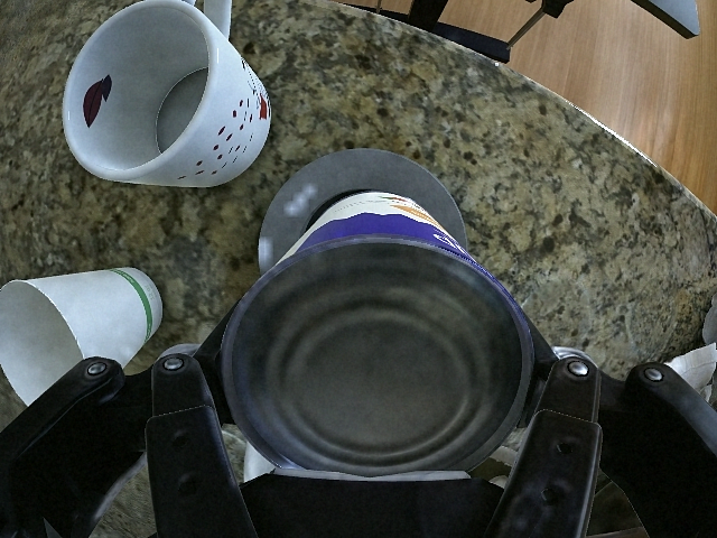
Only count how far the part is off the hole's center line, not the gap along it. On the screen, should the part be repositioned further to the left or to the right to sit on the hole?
It should be repositioned further to the left.
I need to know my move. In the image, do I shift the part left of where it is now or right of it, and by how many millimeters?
Left of it, 5 mm
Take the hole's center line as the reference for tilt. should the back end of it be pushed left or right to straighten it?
right
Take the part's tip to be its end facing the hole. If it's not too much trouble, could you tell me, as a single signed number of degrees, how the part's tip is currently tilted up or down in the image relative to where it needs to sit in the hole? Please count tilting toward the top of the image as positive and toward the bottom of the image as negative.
+6°
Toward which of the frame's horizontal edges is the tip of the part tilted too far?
Toward the top edge
